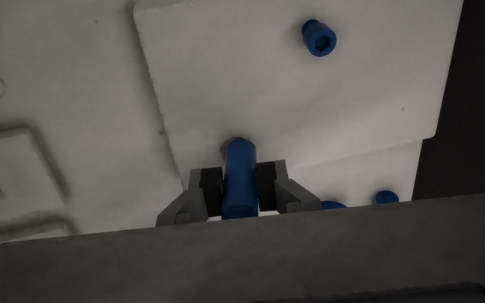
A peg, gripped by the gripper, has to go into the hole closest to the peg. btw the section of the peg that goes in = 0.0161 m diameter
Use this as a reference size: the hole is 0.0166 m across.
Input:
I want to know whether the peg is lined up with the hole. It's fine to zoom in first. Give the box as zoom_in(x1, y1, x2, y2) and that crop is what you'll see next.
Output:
zoom_in(190, 110, 330, 250)
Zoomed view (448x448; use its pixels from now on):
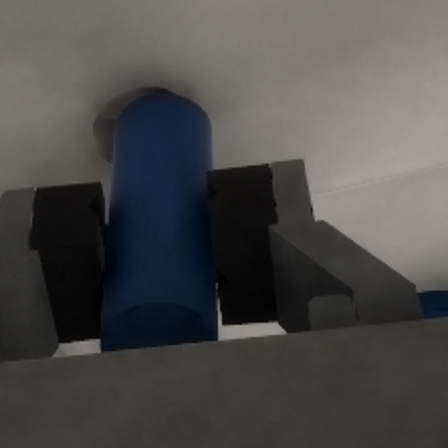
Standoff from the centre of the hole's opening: 3.5 mm
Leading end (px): (163, 131)
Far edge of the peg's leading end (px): (174, 170)

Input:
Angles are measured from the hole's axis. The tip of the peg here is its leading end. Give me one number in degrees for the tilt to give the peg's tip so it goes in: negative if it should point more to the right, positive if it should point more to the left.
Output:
+11°

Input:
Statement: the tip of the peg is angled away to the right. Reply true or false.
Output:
true
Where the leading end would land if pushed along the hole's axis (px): (158, 119)
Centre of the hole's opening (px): (142, 129)
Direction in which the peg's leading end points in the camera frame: [0.01, -0.58, 0.82]

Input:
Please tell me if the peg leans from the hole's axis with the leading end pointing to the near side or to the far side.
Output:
Far side

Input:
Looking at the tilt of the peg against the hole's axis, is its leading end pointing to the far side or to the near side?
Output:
Far side
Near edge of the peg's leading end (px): (151, 92)
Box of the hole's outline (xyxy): [92, 88, 192, 167]
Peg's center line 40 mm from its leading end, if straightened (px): (221, 301)
